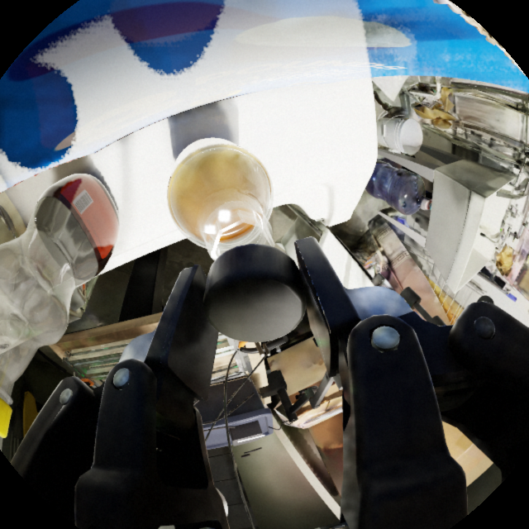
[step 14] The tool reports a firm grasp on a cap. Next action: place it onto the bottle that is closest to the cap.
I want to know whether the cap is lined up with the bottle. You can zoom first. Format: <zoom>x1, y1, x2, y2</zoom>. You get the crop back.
<zoom>200, 190, 350, 340</zoom>
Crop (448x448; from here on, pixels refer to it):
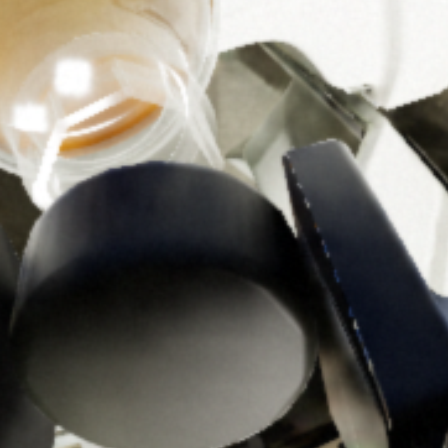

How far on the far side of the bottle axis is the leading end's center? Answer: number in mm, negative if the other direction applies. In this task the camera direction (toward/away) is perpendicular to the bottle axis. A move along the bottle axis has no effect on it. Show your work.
Leading end at (162, 281), bottle at (130, 177)
Gap along the axis ≈ 17.1 mm
Pushed straight on, it lands at (126, 197)
Its miss has a component of 16.6 px to the far side
Scale that way ≈ 6.59 px/mm
Offset = 16.6 / 6.59 = 2.5 mm
Answer: 2.5

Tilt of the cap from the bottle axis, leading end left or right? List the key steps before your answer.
Leading end at (162, 281)
10 mm back along its center line: (163, 348)
If it were straight, that would be at (190, 345)
The difference has a component of 26.1 px left
At about 10.43 px/mm, that's 26.1 / 10.43 = 2.5 mm
Its rear end leans asin(2.5 / 10) = 14° that way, so its leading end points right
Answer: right

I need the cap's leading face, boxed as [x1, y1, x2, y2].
[23, 158, 301, 373]

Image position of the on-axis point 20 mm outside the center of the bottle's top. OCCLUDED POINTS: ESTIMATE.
(175, 275)

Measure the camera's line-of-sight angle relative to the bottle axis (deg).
33

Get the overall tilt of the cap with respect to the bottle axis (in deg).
15
